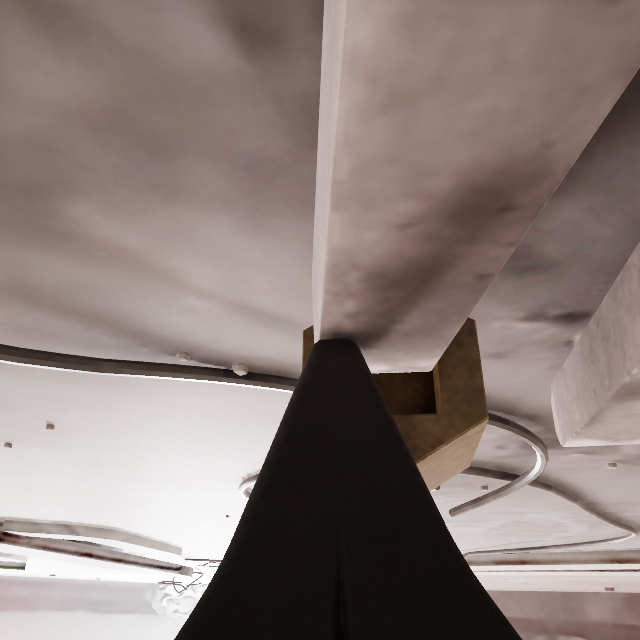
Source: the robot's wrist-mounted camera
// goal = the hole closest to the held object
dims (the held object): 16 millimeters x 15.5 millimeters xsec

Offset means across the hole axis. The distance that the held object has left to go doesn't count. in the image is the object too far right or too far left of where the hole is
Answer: too far left

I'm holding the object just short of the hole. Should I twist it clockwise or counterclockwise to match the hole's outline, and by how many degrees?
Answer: Clockwise, 2.3 degrees.

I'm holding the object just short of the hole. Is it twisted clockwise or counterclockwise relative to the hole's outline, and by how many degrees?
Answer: Counterclockwise, 2.3 degrees.

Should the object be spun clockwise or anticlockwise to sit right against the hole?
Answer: clockwise

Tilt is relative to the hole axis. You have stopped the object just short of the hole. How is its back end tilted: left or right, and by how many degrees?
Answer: Right, 10.4°

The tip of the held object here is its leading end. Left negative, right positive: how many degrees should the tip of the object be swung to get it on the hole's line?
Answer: 10.4°

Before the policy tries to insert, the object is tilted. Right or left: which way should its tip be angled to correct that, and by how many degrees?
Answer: Right, 10.4 degrees

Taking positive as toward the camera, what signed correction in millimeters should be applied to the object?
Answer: -1 mm

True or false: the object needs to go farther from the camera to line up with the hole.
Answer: True

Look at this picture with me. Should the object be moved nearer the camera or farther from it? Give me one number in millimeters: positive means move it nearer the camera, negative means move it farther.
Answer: -1 mm

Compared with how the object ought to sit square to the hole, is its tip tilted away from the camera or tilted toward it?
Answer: Away from the camera

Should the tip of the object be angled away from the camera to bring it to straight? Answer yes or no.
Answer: no
